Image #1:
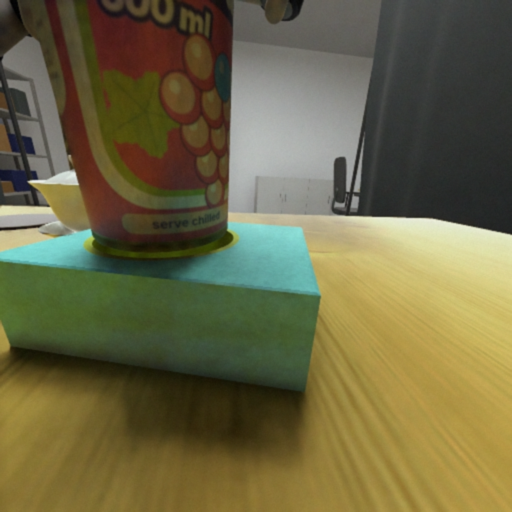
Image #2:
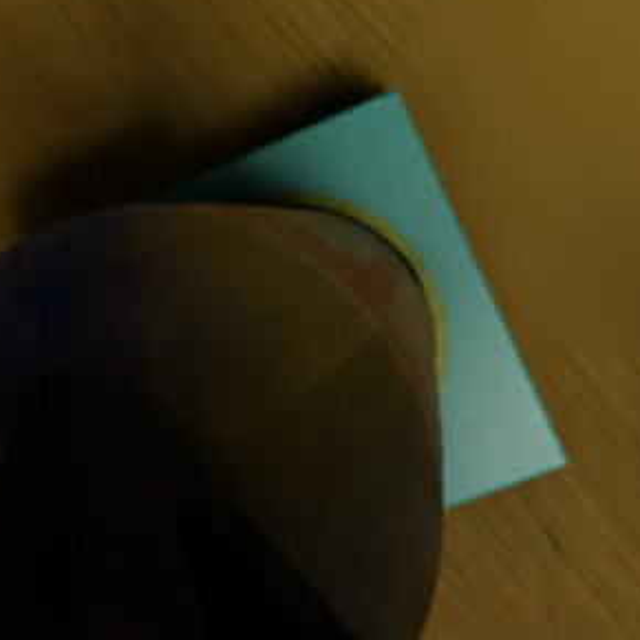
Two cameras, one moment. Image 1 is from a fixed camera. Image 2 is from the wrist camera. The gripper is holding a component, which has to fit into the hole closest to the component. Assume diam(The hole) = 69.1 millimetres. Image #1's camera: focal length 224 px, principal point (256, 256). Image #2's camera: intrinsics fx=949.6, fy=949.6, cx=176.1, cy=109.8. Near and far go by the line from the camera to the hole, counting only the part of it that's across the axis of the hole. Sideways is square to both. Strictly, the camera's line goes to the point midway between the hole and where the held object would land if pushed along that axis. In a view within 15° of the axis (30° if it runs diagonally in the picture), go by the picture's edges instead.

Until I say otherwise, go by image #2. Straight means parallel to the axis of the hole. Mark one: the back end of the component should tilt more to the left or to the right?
right
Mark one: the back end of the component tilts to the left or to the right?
left
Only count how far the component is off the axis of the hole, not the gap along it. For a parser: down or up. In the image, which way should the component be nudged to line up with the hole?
down
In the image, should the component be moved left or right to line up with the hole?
Left
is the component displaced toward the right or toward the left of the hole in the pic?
toward the right
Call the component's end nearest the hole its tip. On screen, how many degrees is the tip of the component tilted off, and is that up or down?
5.2°, down
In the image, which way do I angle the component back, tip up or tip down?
Tip up
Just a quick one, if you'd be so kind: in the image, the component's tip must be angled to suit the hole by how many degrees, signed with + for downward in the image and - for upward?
-5.2°
